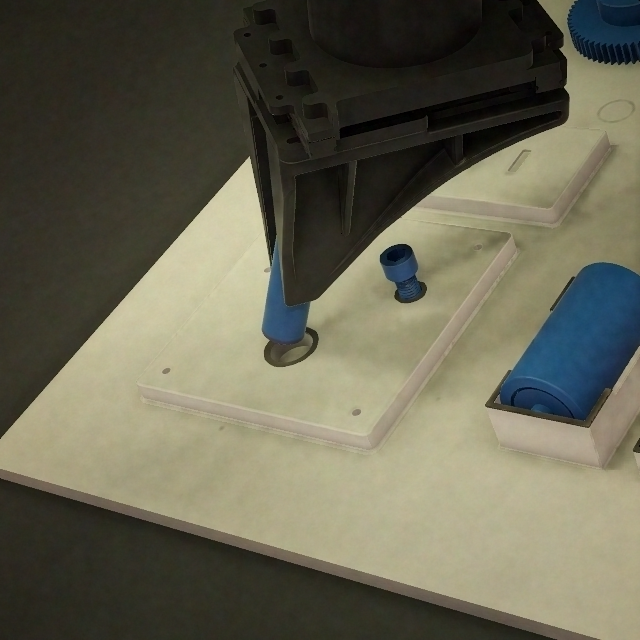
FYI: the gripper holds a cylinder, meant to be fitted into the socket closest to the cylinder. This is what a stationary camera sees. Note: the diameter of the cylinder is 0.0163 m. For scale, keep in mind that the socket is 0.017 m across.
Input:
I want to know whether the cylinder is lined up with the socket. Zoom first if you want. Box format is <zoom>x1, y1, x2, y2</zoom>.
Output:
<zoom>250, 280, 350, 380</zoom>
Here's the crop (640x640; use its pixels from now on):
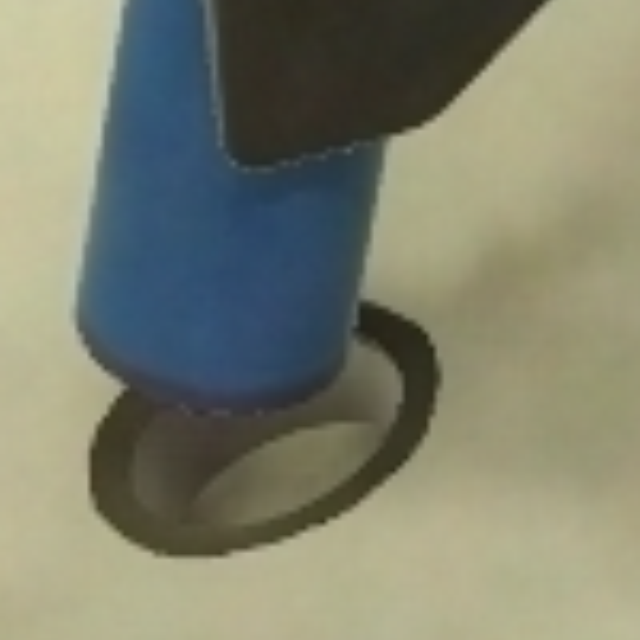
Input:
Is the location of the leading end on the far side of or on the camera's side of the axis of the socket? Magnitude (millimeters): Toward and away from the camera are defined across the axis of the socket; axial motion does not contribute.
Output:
0.2 mm to the far side
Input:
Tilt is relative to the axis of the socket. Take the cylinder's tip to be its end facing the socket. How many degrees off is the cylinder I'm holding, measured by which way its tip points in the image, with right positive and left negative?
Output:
-26°
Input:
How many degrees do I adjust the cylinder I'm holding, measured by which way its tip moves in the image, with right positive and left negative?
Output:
26°
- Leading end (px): (211, 332)
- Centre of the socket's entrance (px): (263, 426)
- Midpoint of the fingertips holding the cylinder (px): (290, 34)
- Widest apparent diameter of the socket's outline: 293 px
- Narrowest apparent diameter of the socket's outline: 178 px
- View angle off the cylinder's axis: 52°
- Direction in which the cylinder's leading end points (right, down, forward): [-0.15, 0.78, 0.61]
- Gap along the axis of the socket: 7.6 mm
